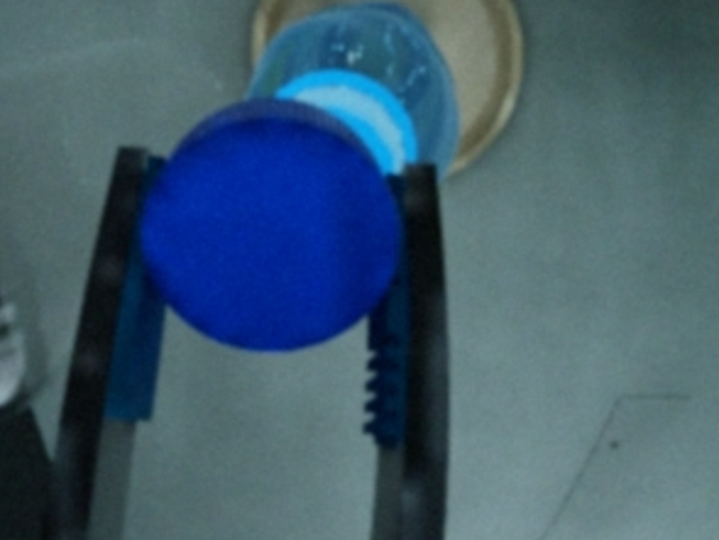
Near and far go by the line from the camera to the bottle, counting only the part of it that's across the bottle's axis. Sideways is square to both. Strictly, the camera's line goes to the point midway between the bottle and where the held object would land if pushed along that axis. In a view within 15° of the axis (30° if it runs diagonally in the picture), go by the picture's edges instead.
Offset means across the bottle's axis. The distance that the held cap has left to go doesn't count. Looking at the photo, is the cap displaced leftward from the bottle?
Yes
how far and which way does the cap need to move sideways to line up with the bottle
6.2 mm right
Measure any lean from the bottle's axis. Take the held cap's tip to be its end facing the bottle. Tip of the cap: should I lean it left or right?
Right.
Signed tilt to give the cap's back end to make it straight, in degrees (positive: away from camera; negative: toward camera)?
+6.7°
